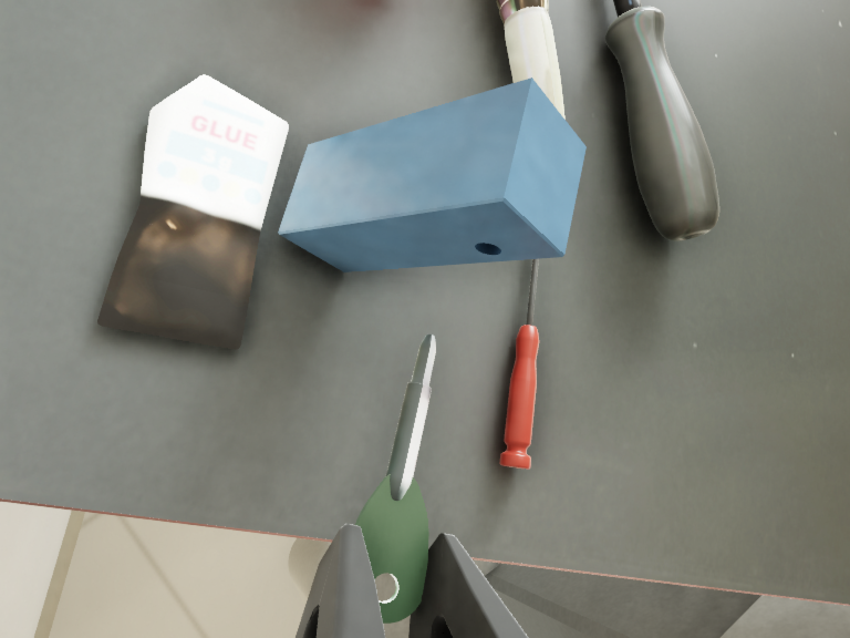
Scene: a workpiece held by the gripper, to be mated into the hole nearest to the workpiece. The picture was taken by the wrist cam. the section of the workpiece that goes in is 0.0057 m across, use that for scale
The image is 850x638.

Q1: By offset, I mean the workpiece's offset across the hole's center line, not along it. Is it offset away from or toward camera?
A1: Away
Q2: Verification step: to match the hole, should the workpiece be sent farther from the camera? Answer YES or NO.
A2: NO
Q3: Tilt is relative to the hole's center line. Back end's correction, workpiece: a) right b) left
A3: b
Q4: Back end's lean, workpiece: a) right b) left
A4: a
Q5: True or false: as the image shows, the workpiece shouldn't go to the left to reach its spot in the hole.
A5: True
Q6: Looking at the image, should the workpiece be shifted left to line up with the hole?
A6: No
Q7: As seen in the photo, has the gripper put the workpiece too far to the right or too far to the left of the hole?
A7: It has put it too far to the left.
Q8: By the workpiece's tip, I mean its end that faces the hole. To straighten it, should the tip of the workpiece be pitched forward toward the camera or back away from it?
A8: The tip should be pitched forward toward the camera.
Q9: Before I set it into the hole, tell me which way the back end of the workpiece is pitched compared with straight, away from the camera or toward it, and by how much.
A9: Toward the camera by 5°
